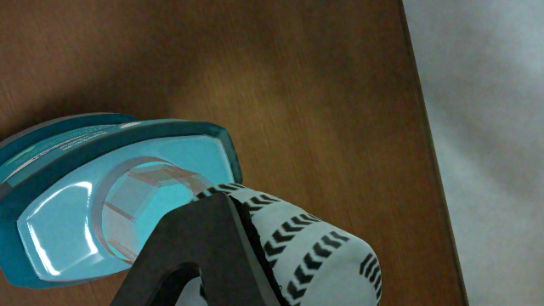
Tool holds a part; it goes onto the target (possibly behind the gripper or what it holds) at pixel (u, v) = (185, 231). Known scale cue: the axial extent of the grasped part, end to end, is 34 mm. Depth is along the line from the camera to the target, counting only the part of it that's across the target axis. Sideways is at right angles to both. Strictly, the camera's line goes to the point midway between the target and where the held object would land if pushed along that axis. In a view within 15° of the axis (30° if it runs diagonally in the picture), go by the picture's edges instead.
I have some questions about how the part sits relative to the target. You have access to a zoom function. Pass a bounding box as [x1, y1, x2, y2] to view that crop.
[70, 16, 360, 306]
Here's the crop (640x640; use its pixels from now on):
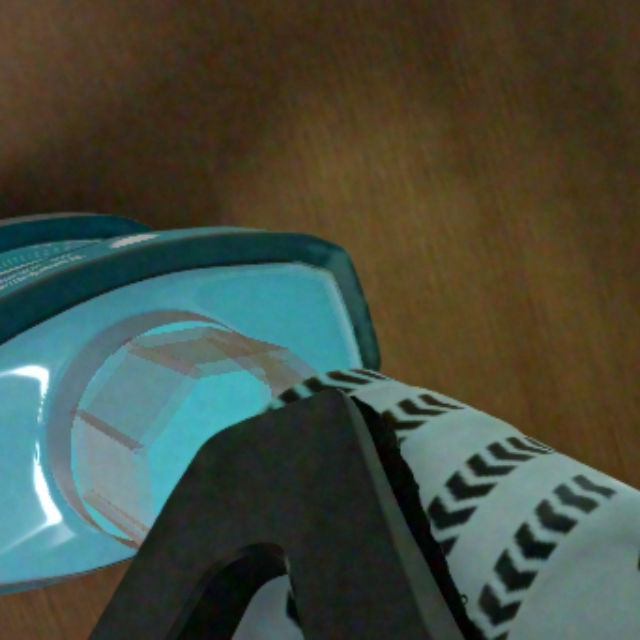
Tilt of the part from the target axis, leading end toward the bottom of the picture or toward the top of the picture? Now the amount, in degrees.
Up, 1°
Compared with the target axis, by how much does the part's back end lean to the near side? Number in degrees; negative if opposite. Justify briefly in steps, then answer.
If it were straight, the part would be seen about 28° from end-on
It's seen about 46° from end-on
Its back end leans 46 - 28 = 18° to the far side, so its leading end points to the near side
Answer: -18
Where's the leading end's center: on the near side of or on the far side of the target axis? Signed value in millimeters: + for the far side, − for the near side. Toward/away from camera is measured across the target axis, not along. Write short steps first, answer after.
Leading end at [314, 526], target at [254, 474]
Gap along the axis ≈ 10.5 mm
Pushed straight on, it lands at [273, 503]
Its miss has a component of 30.4 px to the far side
Scale that way ≈ 8.74 px/mm
Offset = 30.4 / 8.74 = 3.5 mm
Answer: 3.5
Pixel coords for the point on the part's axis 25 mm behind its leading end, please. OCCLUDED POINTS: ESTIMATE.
[500, 631]
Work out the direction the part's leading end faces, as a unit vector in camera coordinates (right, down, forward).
[-0.69, -0.24, 0.68]
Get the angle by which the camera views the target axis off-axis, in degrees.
24°
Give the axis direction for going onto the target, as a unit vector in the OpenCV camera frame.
[-0.49, -0.08, 0.87]
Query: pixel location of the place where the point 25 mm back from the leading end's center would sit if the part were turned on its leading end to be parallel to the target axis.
[440, 596]
